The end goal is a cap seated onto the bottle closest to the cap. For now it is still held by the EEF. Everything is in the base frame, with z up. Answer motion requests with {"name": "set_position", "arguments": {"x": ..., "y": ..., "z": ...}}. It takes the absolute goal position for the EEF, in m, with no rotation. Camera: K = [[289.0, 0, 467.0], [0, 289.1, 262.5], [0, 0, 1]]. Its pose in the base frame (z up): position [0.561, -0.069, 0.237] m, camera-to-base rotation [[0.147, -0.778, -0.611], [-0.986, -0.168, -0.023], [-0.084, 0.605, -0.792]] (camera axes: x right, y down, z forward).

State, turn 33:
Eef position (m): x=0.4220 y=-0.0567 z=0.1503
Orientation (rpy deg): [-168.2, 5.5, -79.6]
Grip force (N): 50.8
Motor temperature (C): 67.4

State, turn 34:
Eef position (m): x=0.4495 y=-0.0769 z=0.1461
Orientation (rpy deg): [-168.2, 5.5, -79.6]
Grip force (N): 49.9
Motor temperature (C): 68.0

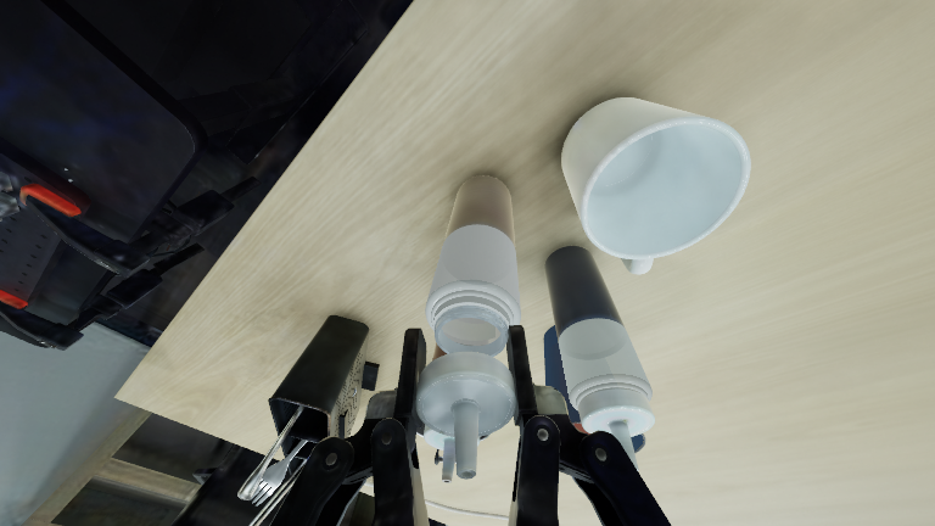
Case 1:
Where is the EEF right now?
x=0.4495 y=-0.0769 z=0.1461
